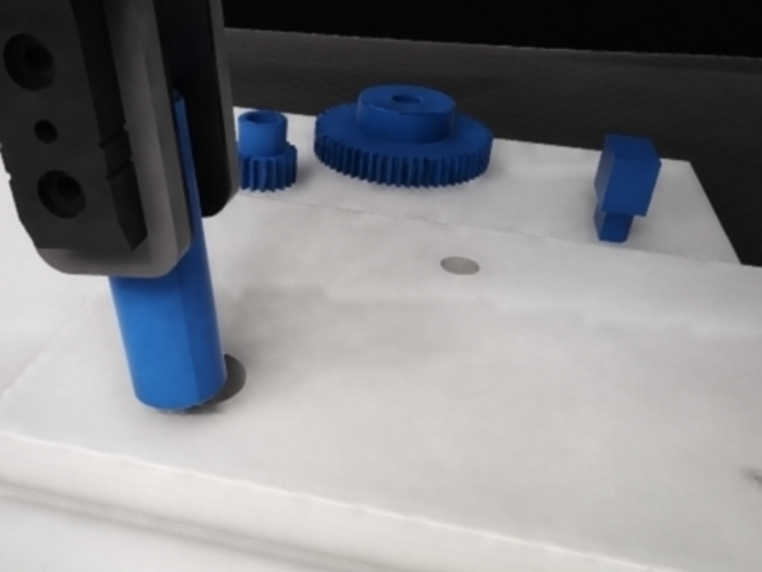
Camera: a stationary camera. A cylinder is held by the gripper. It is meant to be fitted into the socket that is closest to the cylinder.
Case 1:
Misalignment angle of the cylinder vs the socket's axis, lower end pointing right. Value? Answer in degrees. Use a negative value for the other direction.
+6.8

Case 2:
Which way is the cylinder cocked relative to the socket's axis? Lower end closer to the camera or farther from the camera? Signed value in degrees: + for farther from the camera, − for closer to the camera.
-4.2

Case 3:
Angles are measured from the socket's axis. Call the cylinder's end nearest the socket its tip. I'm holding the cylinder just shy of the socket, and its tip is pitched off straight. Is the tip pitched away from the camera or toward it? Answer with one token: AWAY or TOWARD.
TOWARD

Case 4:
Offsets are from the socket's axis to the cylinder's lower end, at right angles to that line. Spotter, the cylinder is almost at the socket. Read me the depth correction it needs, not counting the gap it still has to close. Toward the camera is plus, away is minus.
-6.4 mm

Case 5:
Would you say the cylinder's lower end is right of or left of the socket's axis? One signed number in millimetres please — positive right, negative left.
-3.5

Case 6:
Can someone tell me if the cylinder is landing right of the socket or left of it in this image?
It's landing left of it.

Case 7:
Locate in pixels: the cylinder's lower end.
(180, 383)

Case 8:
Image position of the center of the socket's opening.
(200, 375)

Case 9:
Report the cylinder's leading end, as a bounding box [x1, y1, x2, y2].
[134, 358, 226, 411]

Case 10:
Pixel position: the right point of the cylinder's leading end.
(226, 376)

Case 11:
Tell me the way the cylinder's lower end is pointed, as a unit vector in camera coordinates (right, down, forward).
[0.08, 0.87, 0.48]

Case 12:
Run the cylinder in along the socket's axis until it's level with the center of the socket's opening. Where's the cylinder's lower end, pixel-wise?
(181, 398)

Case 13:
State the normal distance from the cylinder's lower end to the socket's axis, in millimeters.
7.3 mm
